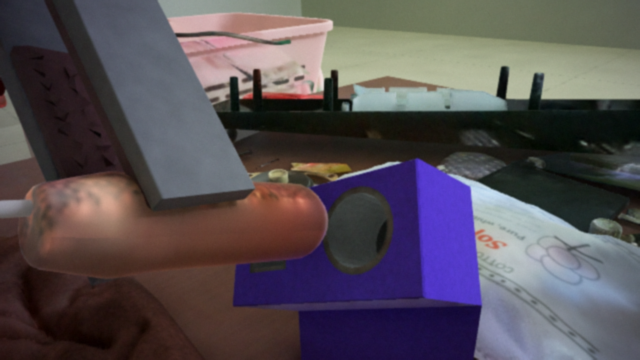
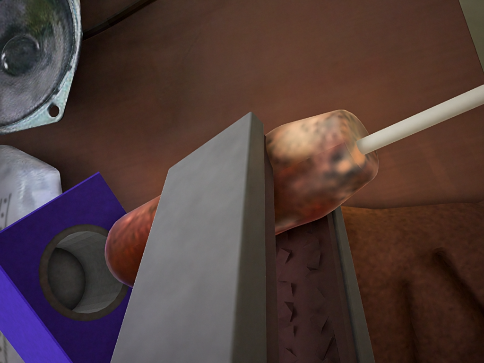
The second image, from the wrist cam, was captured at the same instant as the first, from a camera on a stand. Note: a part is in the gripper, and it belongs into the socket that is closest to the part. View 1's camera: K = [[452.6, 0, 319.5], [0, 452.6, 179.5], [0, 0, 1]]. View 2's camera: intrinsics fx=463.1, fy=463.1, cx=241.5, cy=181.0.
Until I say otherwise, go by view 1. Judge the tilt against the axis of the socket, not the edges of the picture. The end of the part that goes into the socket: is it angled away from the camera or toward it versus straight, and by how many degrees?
Away from the camera, 6°

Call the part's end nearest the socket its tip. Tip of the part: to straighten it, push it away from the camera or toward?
Toward

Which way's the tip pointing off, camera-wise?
Away from the camera.

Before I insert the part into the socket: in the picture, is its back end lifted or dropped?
Dropped

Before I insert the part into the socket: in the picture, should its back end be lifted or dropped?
Lifted

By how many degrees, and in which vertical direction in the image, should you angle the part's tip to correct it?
11° down

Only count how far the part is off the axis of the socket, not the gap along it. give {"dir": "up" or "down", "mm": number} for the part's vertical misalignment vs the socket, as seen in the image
{"dir": "down", "mm": 0.9}

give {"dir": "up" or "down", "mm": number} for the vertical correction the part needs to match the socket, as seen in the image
{"dir": "up", "mm": 0.9}

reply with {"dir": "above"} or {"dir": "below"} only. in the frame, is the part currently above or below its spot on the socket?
{"dir": "below"}
